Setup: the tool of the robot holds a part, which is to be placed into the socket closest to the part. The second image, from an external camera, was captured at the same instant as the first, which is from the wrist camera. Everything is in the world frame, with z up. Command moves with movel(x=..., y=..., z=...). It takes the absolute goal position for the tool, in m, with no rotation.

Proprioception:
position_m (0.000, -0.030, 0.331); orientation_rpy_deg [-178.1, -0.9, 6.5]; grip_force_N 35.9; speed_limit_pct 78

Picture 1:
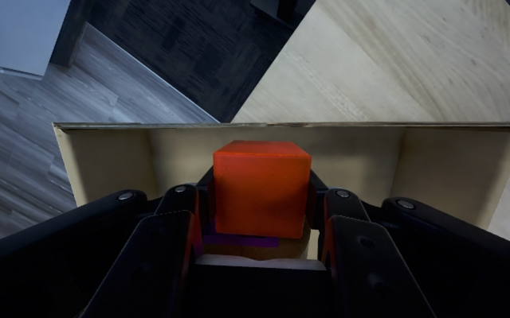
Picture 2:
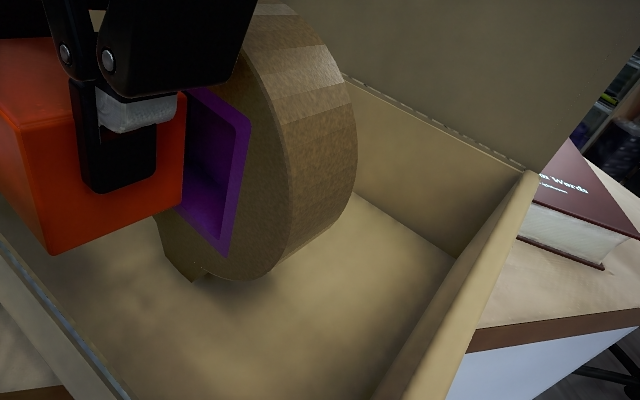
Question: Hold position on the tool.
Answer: movel(x=0.000, y=-0.030, z=0.331)
